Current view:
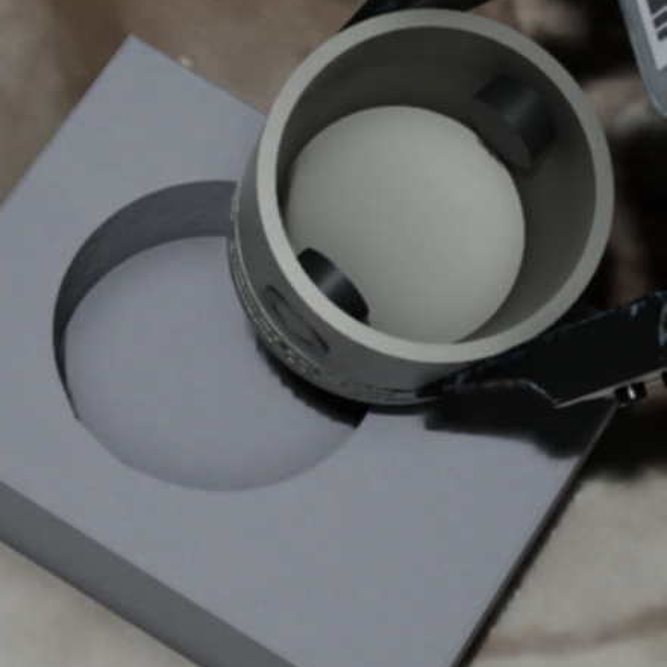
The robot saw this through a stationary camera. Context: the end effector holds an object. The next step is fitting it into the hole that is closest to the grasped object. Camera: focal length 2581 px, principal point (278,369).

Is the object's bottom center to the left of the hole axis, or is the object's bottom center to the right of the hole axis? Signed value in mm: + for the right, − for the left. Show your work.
Bottom at (388,244), hole at (220,332)
Gap along the axis ≈ 18.3 mm
Pushed straight in, it lands at (378,282)
Its miss has a component of 145.9 px to the right
Scale that way ≈ 5.18 px/mm
Offset = 145.9 / 5.18 = 28.2 mm
=> 28.2
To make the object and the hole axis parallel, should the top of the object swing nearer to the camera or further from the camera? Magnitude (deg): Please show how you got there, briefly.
Bottom at (388,244)
50 mm back along its center line: (436,183)
If it were straight, that would be at (418,123)
The difference has a component of 52.6 px nearer to the camera
At about 5.28 px/mm, that's 52.6 / 5.28 = 10.0 mm
Its top leans asin(10.0 / 50) = 12° that way, so its bottom points further from the camera
=> 12° further
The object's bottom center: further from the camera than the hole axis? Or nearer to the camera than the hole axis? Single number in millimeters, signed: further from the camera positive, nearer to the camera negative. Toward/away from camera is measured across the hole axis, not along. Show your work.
Bottom at (388,244), hole at (220,332)
Gap along the axis ≈ 18.3 mm
Pushed straight in, it lands at (378,282)
Its miss has a component of 77.3 px further from the camera
Scale that way ≈ 4.76 px/mm
Offset = 77.3 / 4.76 = 16.2 mm
=> 16.2
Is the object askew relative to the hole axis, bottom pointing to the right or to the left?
left
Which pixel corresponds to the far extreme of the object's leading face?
(419,90)
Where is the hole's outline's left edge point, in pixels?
(52,300)
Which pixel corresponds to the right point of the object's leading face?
(545,277)
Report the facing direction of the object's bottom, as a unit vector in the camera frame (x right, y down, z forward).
[-0.12, 0.16, 0.98]
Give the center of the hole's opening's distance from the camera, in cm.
49.6 cm
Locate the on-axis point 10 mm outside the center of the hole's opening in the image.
(223,311)
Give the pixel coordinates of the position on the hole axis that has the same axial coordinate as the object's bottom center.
(225,294)
